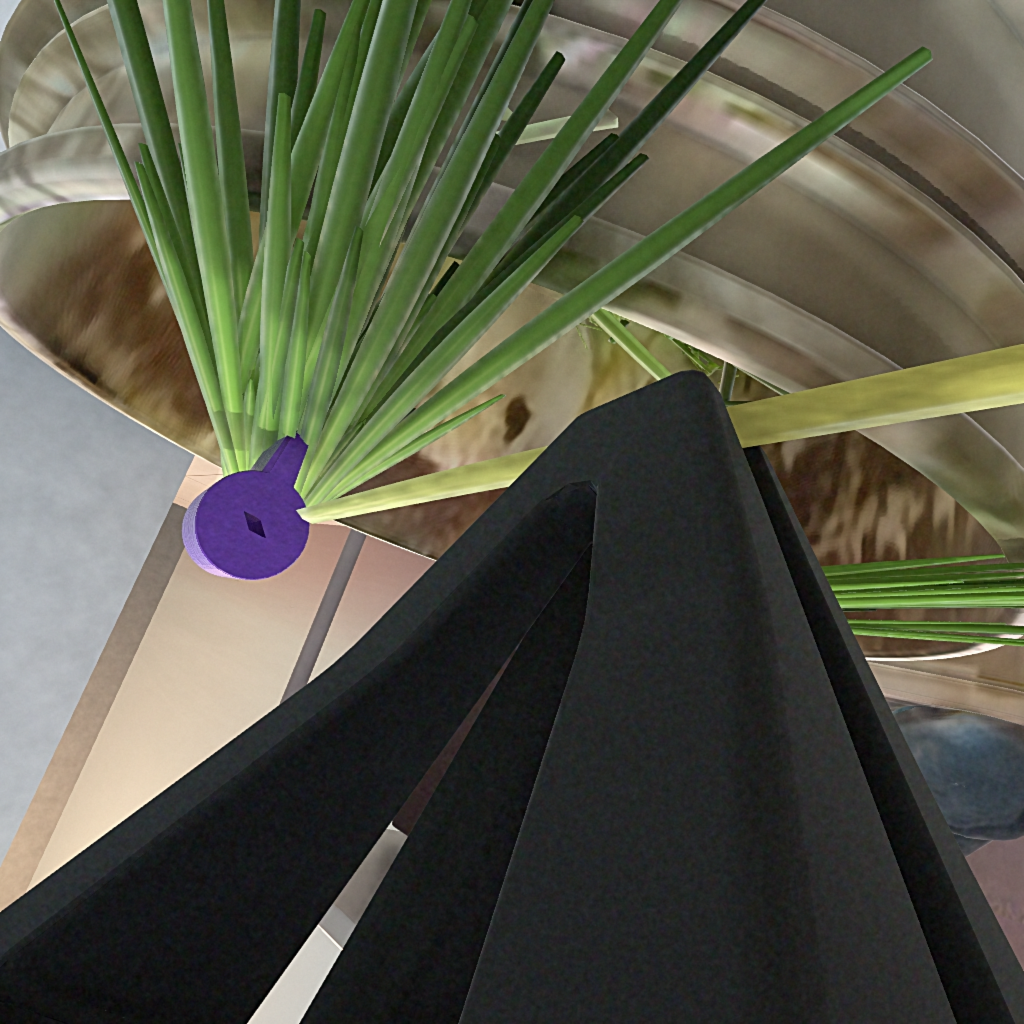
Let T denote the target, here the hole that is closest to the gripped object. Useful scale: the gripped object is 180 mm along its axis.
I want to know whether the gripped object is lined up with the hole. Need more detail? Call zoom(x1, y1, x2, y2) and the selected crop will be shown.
zoom(210, 420, 410, 620)
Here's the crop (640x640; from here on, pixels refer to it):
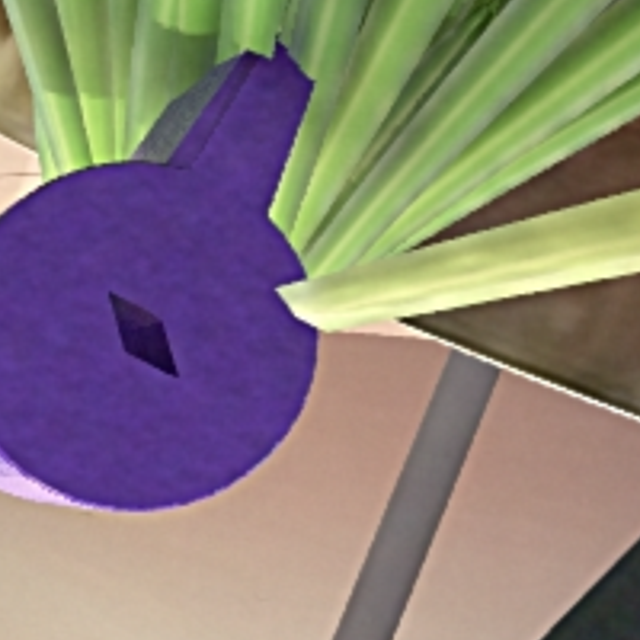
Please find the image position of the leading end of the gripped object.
[295, 311]
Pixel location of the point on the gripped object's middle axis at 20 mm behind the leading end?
[450, 283]
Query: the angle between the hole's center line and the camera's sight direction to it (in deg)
10
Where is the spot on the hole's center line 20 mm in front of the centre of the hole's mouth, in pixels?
[199, 320]
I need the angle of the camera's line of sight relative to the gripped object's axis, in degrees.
23
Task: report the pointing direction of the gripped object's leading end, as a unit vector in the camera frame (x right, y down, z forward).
[-0.63, 0.08, 0.77]
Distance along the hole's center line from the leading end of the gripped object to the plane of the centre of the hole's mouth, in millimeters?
Can't tell exactly when looking along the axis: about 17 to 35 mm. A side view would settle it.
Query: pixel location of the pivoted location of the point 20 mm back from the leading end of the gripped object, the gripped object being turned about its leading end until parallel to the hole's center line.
[386, 290]
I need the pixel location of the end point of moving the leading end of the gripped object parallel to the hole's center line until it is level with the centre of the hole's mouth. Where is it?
[189, 336]
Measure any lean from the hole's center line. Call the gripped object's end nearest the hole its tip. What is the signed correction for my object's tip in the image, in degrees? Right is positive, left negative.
10°
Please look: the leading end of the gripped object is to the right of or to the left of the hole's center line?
right
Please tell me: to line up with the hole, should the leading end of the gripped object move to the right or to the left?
left
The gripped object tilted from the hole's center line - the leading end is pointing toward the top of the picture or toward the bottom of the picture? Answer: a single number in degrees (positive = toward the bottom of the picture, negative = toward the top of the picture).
1
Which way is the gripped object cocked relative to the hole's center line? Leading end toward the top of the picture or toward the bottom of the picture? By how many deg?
1 degree down
